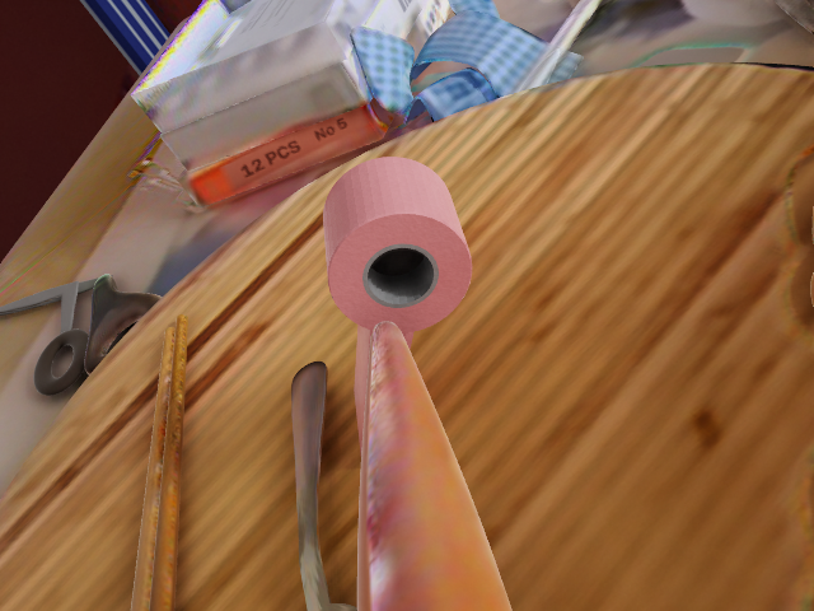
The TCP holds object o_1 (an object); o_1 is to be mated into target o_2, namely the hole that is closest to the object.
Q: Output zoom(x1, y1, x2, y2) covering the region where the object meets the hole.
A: zoom(220, 160, 500, 440)
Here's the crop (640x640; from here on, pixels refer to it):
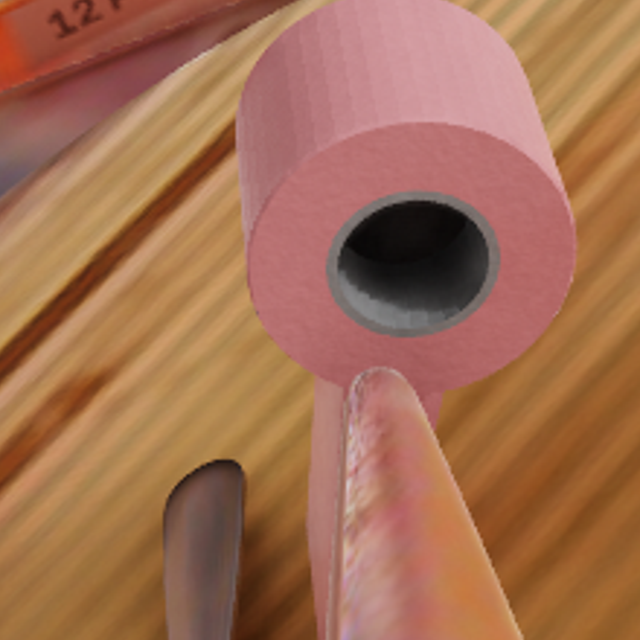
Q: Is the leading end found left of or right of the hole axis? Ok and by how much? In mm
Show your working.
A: Leading end at (377, 382), hole at (413, 265)
Gap along the axis ≈ 10.2 mm
Pushed straight in, it lands at (367, 323)
Its miss has a component of 55.7 px left
Scale that way ≈ 9.83 px/mm
Offset = 55.7 / 9.83 = 5.7 mm
Final answer: 5.7 mm left
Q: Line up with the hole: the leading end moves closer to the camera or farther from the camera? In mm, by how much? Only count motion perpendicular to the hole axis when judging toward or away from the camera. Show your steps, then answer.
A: Leading end at (377, 382), hole at (413, 265)
Gap along the axis ≈ 10.2 mm
Pushed straight in, it lands at (367, 323)
Its miss has a component of 48.2 px farther from the camera
Scale that way ≈ 8.1 px/mm
Offset = 48.2 / 8.1 = 6.0 mm
Final answer: 6.0 mm closer
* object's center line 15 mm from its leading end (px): (392, 478)
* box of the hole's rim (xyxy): [337, 200, 489, 328]
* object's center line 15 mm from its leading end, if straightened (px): (393, 479)
